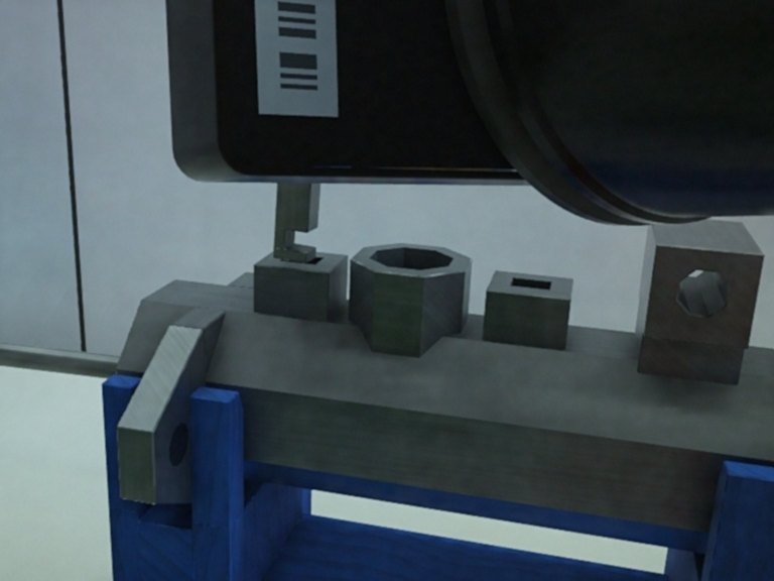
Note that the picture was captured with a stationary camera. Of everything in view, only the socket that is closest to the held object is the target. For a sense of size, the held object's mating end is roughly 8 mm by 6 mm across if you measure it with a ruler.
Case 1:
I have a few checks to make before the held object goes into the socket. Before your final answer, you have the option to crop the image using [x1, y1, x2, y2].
[230, 150, 370, 290]
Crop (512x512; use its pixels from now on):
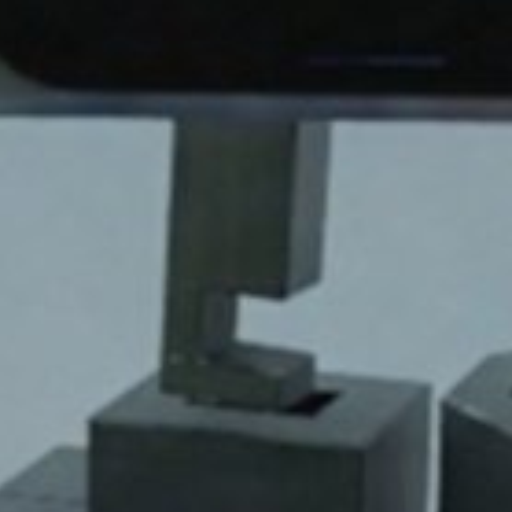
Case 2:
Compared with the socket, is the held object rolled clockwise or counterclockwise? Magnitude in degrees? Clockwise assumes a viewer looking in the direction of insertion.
4.7° clockwise
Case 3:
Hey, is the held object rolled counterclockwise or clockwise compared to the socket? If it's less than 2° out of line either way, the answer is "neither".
clockwise
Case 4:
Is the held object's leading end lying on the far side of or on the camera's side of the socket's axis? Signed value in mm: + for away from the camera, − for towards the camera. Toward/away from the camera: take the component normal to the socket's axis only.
-8.7
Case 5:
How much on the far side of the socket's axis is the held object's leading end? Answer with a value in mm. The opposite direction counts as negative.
-8.7
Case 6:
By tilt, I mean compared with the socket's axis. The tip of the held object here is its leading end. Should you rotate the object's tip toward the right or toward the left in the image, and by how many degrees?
Toward the right, 2.8°
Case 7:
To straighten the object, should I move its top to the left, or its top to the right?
Top to the left
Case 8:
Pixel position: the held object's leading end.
(236,393)
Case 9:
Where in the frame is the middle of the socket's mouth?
(264,398)
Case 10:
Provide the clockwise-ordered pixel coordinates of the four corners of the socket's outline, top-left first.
(180,404), (216,378), (345,392), (313,419)
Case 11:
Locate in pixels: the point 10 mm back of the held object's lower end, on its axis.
(246,232)
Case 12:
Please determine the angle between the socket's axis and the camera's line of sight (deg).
74.4
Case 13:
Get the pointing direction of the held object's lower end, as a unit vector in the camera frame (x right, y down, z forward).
[-0.09, 0.95, 0.29]
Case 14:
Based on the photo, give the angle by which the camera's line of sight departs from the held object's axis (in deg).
74.6
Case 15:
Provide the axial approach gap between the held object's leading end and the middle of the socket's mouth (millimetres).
2.7
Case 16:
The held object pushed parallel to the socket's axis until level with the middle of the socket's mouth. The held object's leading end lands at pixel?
(235,436)
